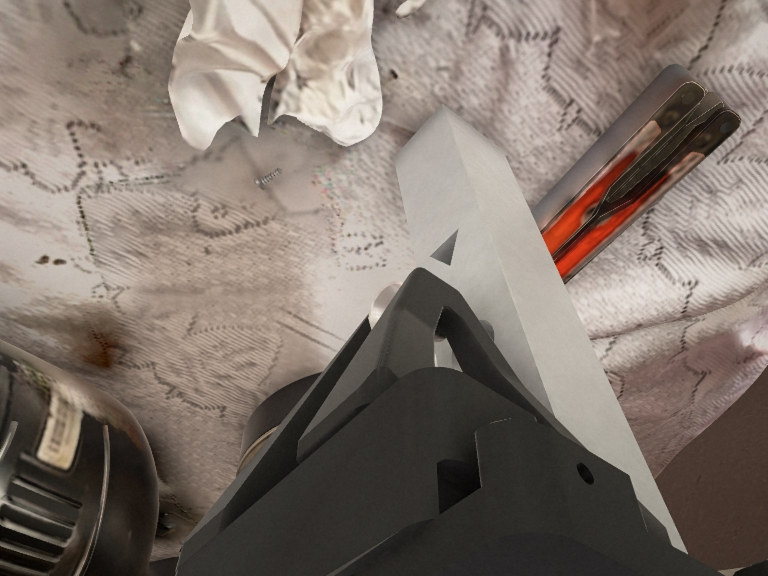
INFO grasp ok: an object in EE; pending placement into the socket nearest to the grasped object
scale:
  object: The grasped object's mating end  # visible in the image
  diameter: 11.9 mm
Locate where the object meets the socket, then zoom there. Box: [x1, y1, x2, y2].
[420, 280, 550, 410]
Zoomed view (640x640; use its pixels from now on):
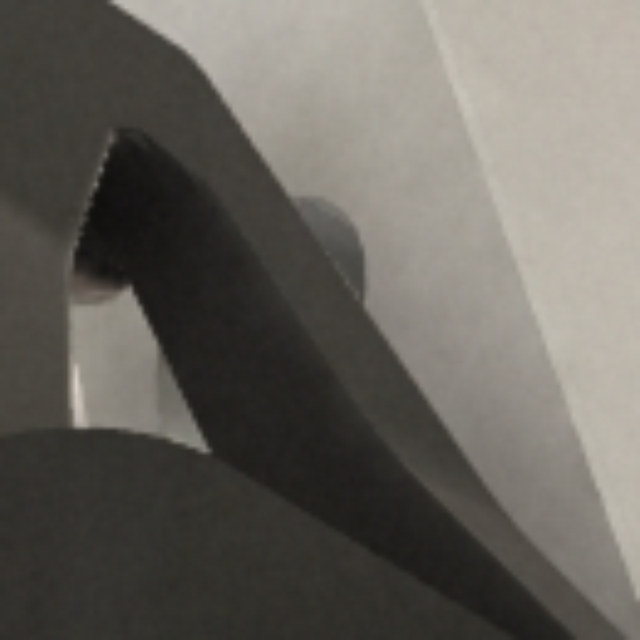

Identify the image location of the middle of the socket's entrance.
(257, 329)

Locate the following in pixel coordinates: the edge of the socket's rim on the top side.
(328, 200)

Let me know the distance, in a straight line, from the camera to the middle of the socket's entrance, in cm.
18.5 cm

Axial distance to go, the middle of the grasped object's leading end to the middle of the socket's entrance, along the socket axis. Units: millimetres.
12 mm

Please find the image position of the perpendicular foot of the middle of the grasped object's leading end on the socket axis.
(98, 240)

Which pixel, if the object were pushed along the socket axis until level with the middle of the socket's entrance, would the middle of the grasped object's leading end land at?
(269, 342)

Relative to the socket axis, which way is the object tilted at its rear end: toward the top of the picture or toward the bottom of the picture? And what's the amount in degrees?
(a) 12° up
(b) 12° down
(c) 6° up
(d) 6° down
d

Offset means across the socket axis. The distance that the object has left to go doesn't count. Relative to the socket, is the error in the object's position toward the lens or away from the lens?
Toward the lens

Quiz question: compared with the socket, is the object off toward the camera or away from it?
Toward it

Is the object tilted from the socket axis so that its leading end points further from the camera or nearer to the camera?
further
